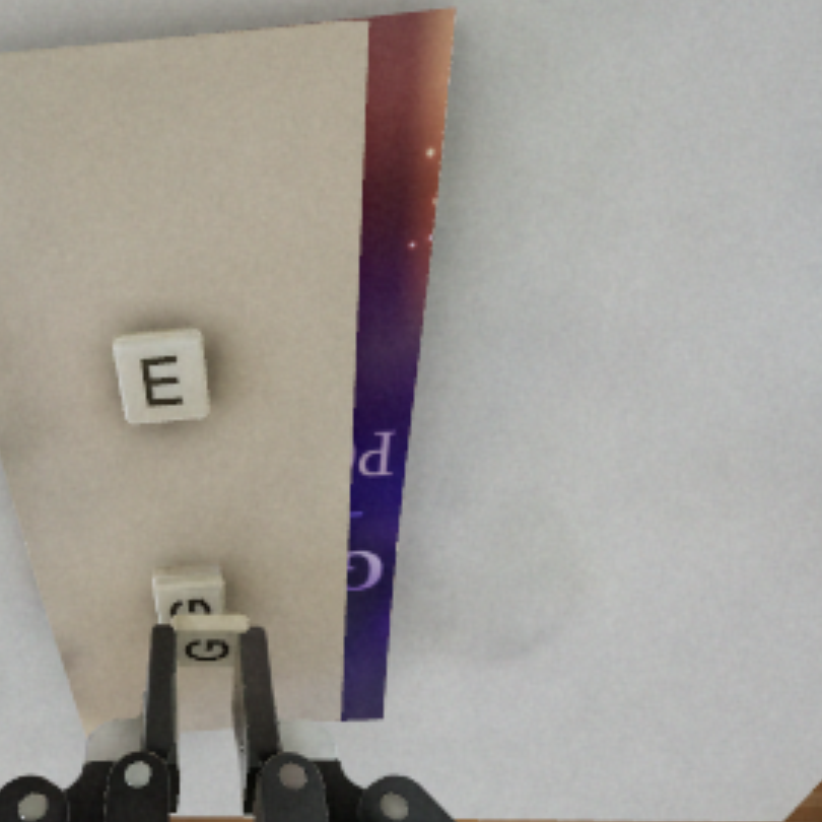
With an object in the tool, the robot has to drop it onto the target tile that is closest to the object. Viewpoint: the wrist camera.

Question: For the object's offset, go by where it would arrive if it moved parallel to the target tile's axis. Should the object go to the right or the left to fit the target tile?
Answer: It should go to the left.
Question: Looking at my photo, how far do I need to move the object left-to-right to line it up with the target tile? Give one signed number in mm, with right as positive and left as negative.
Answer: -4.7 mm
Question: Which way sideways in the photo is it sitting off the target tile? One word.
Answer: right
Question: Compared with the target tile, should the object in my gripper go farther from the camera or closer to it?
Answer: It should go farther from the camera.
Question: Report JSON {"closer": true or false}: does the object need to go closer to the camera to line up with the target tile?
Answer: {"closer": false}
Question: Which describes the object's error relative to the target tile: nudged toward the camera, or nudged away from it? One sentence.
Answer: It's nudged toward the camera.
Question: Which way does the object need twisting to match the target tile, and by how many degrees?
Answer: Counterclockwise, 8°
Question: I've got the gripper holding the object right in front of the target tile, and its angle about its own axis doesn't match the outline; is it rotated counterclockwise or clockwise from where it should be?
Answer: It's rotated 8° clockwise from where it should be.
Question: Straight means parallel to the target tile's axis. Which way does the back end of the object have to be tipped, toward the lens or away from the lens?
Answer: Toward the lens
